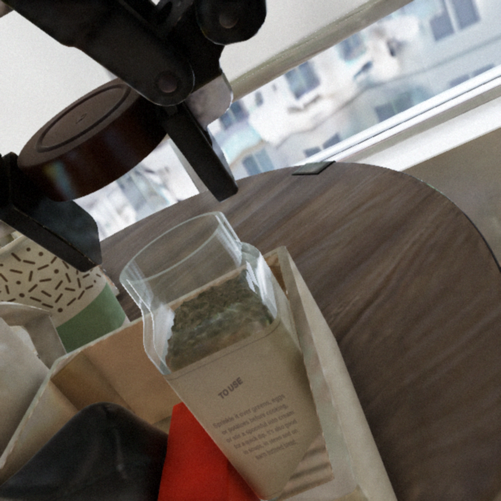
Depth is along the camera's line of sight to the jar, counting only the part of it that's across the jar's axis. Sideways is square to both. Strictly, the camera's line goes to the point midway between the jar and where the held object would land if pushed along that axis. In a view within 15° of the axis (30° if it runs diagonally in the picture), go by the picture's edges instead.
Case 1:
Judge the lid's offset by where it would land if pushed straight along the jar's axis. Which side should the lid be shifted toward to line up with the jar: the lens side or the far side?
the lens side
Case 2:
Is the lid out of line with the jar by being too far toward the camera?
No
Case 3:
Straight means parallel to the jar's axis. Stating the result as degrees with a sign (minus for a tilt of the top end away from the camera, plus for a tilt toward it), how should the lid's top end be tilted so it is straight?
-16°
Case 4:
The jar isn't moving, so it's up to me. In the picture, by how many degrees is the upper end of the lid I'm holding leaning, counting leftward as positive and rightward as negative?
4°
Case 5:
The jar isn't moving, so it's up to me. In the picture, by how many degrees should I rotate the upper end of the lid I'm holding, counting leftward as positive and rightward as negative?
-4°
